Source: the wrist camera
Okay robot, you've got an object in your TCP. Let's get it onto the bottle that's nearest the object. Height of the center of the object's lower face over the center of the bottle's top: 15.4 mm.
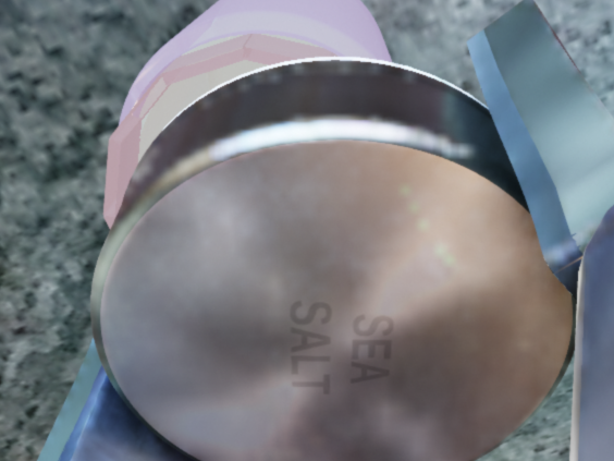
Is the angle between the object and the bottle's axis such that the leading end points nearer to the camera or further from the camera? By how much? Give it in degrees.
Nearer, 11°
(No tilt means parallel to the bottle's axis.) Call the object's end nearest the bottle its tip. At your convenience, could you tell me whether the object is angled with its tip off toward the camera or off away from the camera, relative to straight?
Toward
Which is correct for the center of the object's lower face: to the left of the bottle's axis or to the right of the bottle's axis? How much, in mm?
Right, 10 mm
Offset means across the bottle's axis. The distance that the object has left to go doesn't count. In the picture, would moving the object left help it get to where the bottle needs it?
Yes
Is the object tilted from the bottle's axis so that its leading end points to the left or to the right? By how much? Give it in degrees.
Left, 1°
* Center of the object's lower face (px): (341, 258)
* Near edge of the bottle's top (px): (274, 49)
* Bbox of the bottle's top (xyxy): [104, 51, 413, 338]
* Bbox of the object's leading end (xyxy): [125, 54, 550, 403]
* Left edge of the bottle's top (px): (100, 188)
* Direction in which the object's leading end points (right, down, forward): [-0.05, -0.59, 0.80]
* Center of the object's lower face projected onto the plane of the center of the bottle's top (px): (339, 205)
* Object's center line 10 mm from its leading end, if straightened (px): (342, 304)
